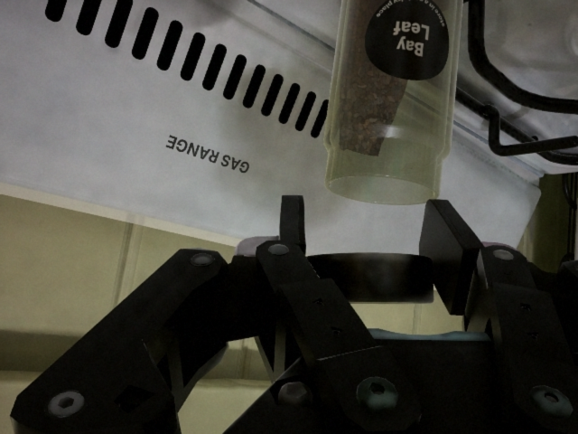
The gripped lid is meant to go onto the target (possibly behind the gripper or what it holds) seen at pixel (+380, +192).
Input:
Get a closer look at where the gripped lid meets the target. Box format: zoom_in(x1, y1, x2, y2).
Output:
zoom_in(270, 130, 480, 340)
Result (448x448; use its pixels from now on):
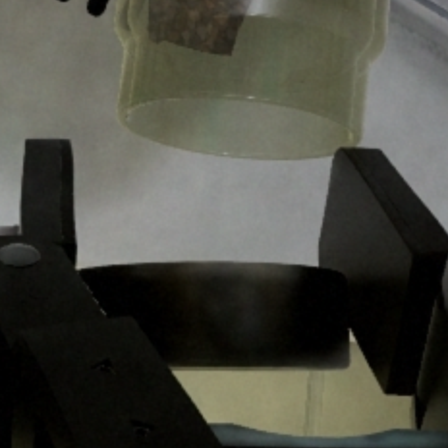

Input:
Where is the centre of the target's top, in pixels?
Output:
(236, 132)

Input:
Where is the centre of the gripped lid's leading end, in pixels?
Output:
(199, 276)

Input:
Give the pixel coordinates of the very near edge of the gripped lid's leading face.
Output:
(199, 260)

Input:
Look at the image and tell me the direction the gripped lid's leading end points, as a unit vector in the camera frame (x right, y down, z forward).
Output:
[0.01, -0.98, 0.18]

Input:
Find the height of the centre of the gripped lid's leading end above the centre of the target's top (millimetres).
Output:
23.1 mm

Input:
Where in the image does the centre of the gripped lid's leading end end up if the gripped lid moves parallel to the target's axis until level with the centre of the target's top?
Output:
(216, 131)

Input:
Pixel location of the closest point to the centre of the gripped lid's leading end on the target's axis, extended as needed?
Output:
(220, 278)

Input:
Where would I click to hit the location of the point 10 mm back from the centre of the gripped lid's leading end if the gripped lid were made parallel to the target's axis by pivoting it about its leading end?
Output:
(192, 341)

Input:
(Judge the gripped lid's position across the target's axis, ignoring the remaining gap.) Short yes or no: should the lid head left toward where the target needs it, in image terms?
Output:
No

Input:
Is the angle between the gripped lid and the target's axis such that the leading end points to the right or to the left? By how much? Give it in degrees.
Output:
Left, 7.4 degrees

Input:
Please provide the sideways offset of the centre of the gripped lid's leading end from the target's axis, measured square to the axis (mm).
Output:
3.2 mm
